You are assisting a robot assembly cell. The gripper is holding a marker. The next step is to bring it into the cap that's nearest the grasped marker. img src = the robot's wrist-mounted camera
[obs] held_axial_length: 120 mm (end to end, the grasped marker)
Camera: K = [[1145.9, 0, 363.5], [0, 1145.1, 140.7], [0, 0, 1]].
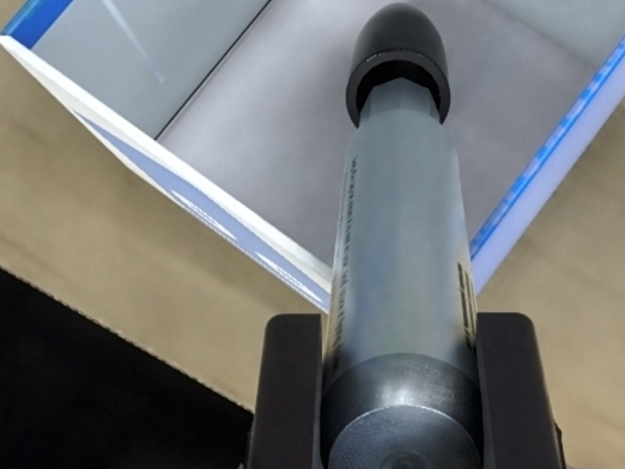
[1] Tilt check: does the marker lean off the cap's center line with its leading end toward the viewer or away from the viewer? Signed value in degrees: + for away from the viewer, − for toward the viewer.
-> +1
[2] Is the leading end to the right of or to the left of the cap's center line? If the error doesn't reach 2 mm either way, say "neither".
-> neither
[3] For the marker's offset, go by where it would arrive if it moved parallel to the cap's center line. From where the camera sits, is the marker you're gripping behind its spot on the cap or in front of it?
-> Behind
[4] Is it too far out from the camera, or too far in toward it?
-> Too far out from the camera, 2.7 mm.
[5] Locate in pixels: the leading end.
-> x=399, y=114
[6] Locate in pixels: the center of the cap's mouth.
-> x=398, y=99
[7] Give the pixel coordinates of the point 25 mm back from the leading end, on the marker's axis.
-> x=399, y=160
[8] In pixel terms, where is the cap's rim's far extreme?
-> x=397, y=139
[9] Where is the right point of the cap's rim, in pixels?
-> x=441, y=100
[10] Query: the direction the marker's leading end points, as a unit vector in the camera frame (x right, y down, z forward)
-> [0.03, -0.37, 0.93]
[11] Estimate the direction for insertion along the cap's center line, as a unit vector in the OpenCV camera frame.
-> [0.04, -0.38, 0.92]
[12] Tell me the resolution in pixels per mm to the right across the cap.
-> 4.8
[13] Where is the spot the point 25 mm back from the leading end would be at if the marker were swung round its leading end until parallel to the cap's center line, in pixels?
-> x=398, y=162
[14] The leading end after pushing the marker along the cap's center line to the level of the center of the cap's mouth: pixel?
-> x=399, y=112
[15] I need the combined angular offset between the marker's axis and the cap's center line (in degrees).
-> 1
